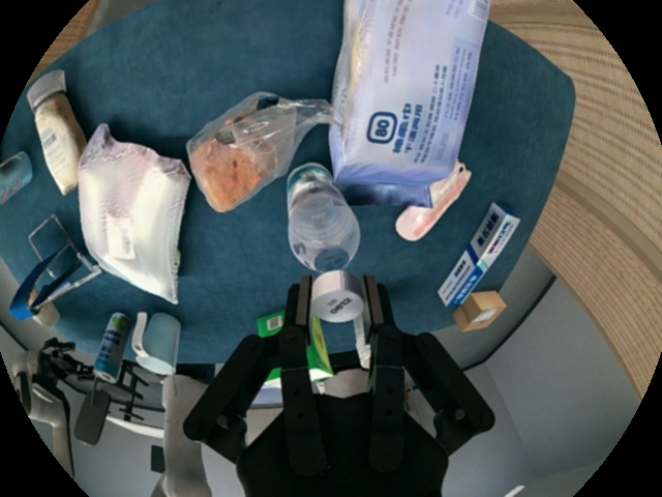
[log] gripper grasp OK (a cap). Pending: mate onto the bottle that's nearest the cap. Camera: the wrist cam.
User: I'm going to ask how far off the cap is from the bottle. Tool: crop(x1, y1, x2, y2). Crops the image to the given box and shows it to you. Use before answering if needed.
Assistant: crop(290, 230, 400, 340)
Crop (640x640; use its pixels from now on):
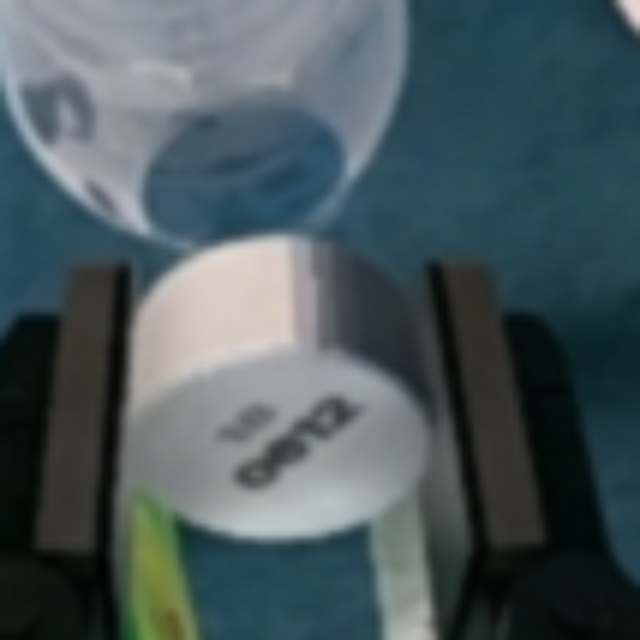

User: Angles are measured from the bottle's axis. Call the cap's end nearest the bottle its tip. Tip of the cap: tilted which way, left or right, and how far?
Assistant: 10° to the right
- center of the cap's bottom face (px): (278, 335)
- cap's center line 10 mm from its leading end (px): (280, 409)
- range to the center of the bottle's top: 15.8 cm
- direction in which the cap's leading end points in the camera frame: [-0.01, -0.62, 0.79]
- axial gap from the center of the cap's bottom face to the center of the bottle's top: 14.2 mm
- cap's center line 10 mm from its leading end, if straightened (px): (298, 409)
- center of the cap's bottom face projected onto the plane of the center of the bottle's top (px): (252, 243)
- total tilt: 10°
